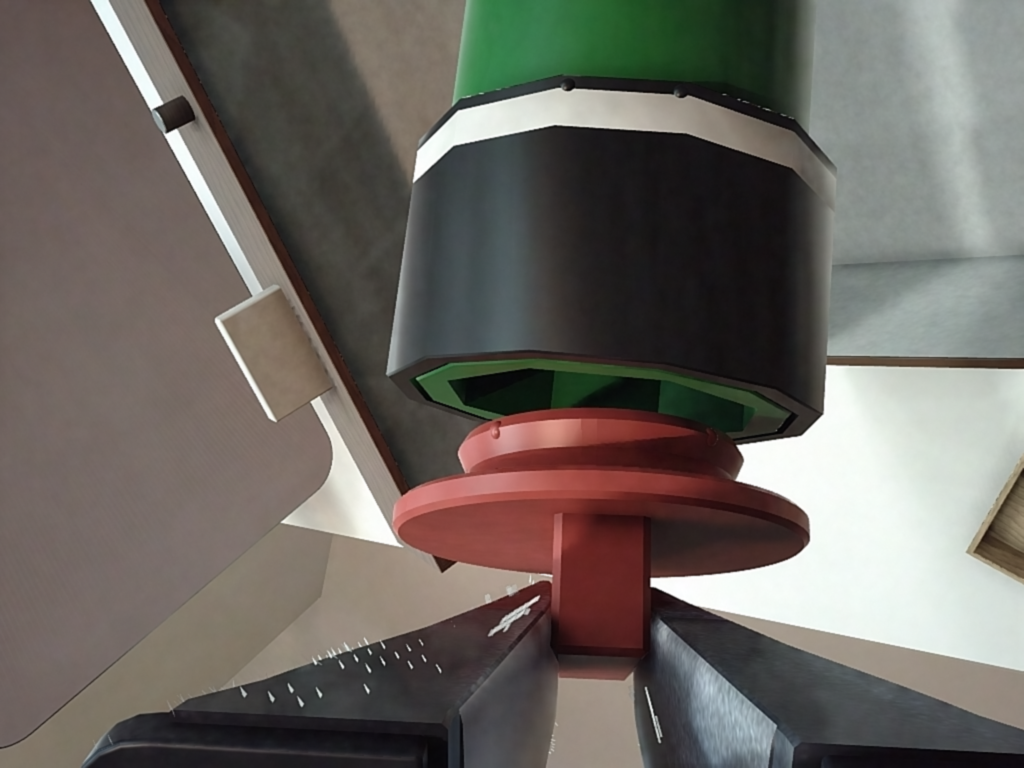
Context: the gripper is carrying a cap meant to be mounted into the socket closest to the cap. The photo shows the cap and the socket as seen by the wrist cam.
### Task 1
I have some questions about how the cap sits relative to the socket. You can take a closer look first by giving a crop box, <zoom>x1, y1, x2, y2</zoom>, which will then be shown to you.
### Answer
<zoom>270, 148, 890, 768</zoom>
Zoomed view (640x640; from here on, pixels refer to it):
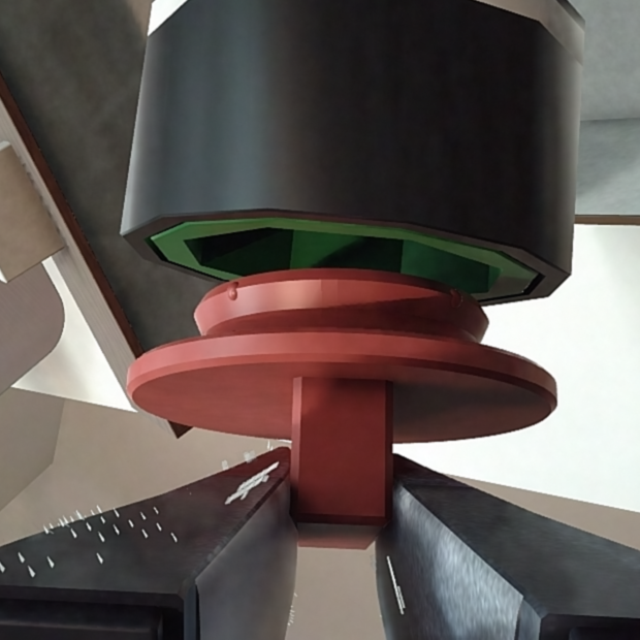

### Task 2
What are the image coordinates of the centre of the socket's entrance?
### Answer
(340, 267)

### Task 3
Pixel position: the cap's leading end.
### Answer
(340, 311)

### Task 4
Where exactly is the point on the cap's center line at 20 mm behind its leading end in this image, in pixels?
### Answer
(337, 453)

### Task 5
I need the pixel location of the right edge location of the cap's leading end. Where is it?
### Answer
(489, 316)

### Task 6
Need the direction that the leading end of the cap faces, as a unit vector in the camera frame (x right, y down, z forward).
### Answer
[0.05, -0.94, 0.33]

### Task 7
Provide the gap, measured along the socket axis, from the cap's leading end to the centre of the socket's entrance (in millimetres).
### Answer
6

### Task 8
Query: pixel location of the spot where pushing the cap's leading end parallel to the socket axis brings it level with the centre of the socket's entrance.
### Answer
(344, 271)

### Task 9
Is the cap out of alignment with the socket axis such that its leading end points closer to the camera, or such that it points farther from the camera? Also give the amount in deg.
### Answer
7° farther

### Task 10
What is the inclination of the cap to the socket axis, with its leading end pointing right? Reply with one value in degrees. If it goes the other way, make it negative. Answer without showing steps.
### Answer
-4

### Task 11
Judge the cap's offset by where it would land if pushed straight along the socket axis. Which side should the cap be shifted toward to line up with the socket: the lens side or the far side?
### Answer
the lens side

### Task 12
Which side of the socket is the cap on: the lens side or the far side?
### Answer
the far side

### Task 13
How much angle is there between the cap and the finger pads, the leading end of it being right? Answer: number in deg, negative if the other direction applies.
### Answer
0

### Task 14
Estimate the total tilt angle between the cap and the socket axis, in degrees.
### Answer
8
